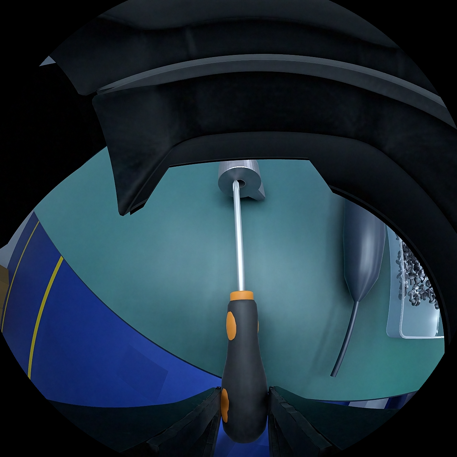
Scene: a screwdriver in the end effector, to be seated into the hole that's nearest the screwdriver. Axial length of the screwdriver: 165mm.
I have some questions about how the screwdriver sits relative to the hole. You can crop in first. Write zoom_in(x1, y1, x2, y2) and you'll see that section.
zoom_in(200, 160, 300, 260)
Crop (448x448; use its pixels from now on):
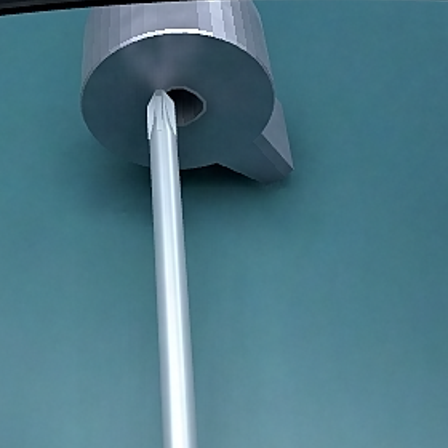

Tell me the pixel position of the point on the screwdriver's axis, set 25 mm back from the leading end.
[167, 208]

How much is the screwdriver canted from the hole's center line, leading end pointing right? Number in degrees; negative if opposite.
-1

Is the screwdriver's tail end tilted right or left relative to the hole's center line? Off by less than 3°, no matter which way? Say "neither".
neither

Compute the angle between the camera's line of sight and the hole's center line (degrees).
44

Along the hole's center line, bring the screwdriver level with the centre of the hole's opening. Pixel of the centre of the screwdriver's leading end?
[159, 90]

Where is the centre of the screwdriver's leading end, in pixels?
[159, 92]

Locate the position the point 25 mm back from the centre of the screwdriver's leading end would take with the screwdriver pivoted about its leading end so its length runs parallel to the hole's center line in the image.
[164, 210]

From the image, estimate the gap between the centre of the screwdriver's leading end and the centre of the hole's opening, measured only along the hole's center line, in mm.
0

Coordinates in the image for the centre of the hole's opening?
[178, 106]

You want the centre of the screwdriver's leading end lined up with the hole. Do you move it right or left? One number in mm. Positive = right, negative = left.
3

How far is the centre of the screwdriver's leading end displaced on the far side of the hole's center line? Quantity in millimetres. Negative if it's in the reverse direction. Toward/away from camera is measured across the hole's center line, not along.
-4
